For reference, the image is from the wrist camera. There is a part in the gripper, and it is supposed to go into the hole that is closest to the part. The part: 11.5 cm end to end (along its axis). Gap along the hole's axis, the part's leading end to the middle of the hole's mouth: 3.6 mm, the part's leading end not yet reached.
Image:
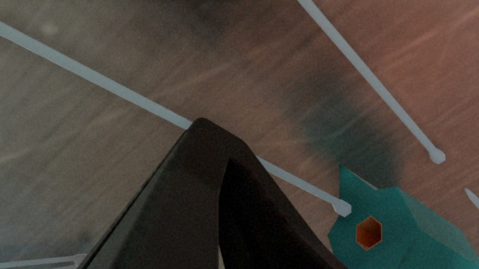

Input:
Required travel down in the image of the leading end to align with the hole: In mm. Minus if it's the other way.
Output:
+2.8
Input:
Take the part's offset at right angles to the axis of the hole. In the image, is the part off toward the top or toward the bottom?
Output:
Top
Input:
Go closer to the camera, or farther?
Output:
Closer.
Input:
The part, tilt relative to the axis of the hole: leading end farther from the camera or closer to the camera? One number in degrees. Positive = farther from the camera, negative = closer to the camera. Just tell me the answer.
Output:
+3.7
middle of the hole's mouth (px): (368, 233)
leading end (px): (348, 211)
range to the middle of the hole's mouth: 12.9 cm
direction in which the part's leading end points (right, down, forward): [0.75, 0.41, 0.52]
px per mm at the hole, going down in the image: 3.4
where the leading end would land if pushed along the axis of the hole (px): (355, 215)
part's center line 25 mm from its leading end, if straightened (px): (291, 178)
